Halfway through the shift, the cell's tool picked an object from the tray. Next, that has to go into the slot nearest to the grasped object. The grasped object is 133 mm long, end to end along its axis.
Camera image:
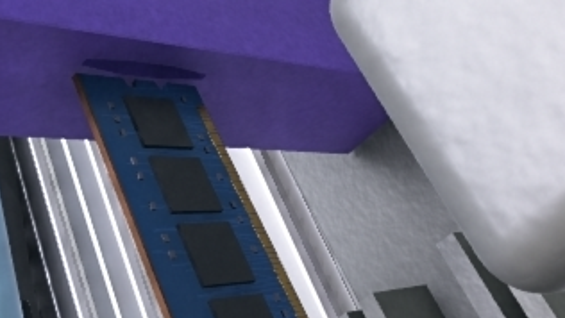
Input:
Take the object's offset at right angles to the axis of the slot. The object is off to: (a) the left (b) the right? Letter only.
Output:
a
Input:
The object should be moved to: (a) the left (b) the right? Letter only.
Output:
b
